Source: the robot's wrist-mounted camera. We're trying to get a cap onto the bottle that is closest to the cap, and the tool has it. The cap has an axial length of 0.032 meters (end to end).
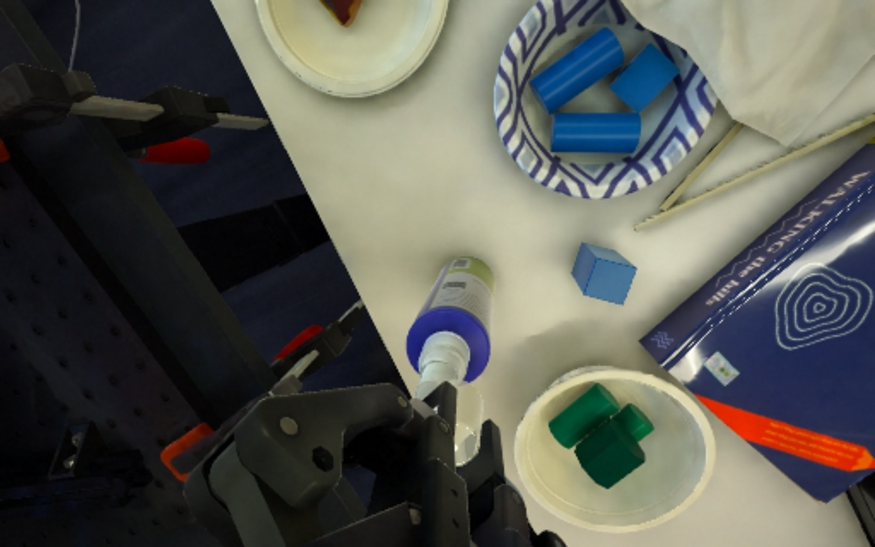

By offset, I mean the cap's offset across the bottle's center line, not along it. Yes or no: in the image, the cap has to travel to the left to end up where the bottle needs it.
Yes
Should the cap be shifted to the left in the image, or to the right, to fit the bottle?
It should be shifted to the left.
